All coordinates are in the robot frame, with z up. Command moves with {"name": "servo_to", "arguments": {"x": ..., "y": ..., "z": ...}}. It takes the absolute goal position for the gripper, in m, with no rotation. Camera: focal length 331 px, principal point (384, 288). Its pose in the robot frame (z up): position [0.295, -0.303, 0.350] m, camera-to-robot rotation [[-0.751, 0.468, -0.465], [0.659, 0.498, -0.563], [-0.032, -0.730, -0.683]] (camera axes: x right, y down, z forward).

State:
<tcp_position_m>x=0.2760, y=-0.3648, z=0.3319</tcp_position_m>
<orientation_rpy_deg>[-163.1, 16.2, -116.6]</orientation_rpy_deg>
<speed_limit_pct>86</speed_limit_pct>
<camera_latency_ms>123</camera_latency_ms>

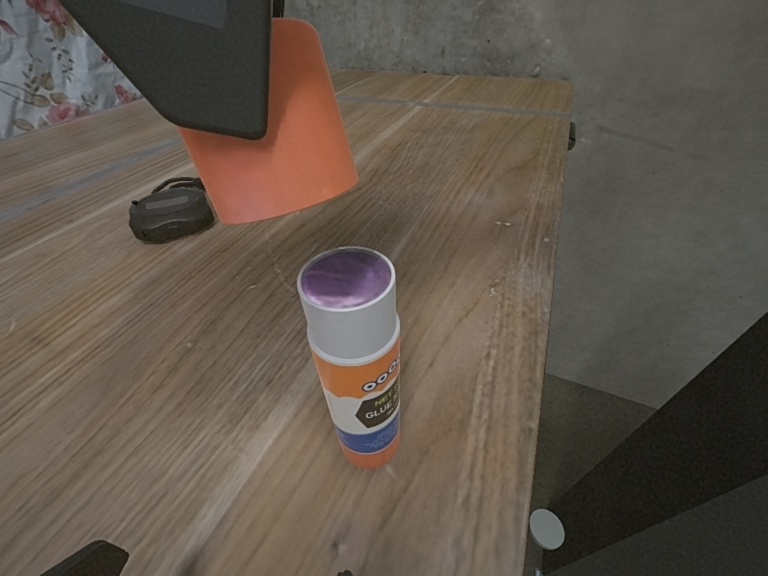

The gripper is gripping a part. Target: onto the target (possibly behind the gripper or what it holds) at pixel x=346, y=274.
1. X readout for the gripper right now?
0.2760 m
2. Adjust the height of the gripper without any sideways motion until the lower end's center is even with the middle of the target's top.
{"name": "servo_to", "arguments": {"x": 0.2760, "y": -0.3648, "z": 0.3087}}
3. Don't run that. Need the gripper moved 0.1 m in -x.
{"name": "servo_to", "arguments": {"x": 0.1760, "y": -0.3648, "z": 0.3319}}
